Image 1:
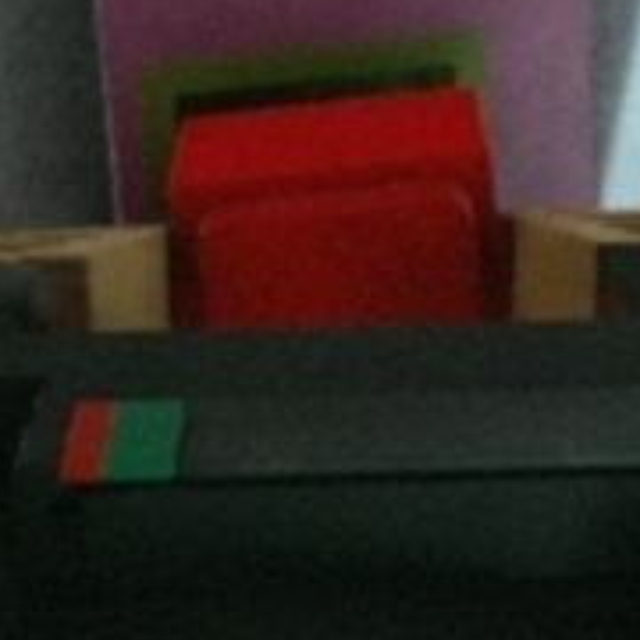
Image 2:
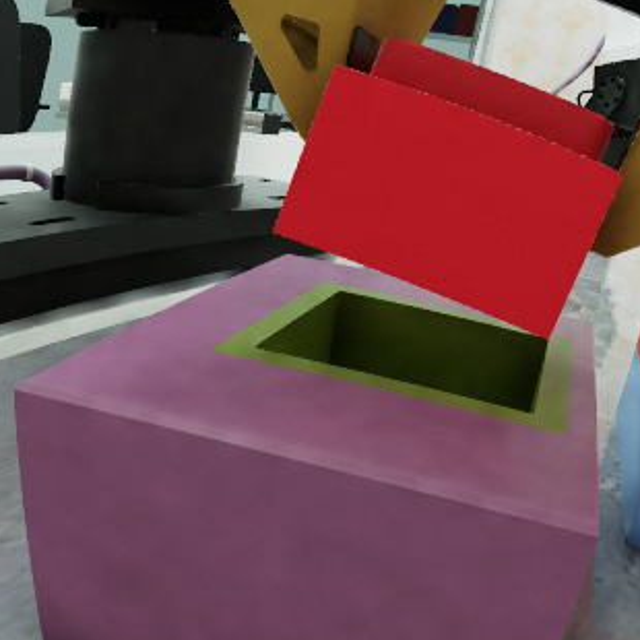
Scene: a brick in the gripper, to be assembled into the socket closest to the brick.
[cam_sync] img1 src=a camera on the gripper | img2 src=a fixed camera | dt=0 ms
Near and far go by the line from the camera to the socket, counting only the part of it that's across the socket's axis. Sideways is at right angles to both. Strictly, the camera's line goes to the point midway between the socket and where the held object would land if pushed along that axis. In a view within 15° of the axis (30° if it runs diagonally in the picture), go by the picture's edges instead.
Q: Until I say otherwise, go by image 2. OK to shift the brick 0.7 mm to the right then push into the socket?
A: No. Tilt the brick's rear end 10 degrees to the left and 4 degrees nearer to the camera, pivoting on its leading end. Twist it 3 degrees clockwise, as seen from its rear end. Then make that move, and push it straight in.
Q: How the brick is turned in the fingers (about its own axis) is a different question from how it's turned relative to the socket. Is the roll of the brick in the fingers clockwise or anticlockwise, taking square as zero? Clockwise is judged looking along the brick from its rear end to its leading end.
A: anticlockwise
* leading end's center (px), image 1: (346, 237)
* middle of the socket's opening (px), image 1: (327, 216)
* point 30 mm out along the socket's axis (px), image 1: (373, 304)
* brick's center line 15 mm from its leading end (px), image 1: (347, 298)
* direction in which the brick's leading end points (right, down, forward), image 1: [-0.05, -0.24, 0.97]
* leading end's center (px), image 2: (428, 270)
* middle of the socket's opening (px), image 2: (420, 340)
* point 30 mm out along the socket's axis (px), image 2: (468, 108)
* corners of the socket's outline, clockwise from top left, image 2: (253, 347), (339, 290), (548, 339), (534, 414)
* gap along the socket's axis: 9.3 mm
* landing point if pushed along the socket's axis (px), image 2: (414, 339)
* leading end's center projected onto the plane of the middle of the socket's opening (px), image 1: (333, 213)
